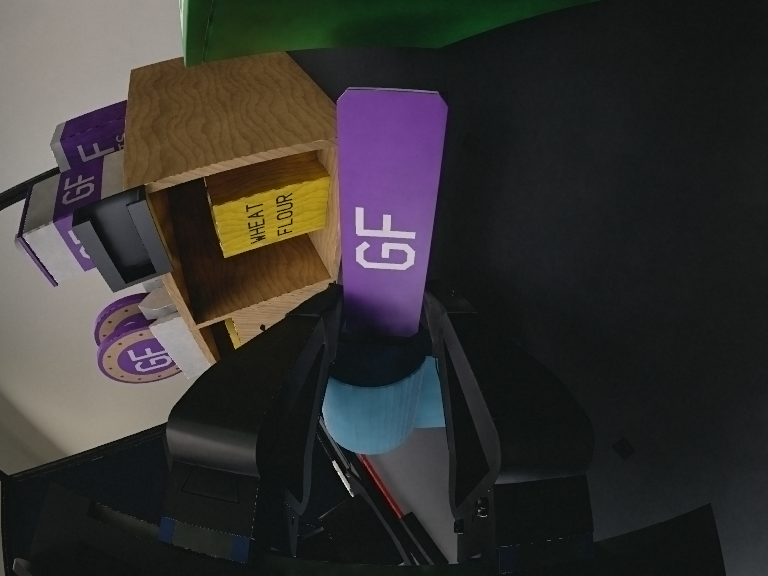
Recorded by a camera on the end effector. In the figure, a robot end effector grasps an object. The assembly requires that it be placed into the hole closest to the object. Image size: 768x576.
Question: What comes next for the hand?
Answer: Tilt the object's tail end 3 degrees away from the viewer, pivoting on its leading end. Shift the object 4.5 mm to the left and 2.5 mm toward the viewer. Then push it straight in.
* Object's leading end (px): (381, 332)
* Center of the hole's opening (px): (369, 339)
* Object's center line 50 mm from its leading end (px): (387, 212)
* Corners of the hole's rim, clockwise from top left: (333, 332), (406, 336), (406, 345), (331, 341)
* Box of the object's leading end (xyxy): [349, 326, 413, 337]
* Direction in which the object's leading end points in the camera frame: [-0.04, 0.74, 0.67]
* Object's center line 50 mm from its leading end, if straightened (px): (385, 208)
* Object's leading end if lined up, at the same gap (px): (369, 337)
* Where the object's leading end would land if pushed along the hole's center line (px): (381, 334)
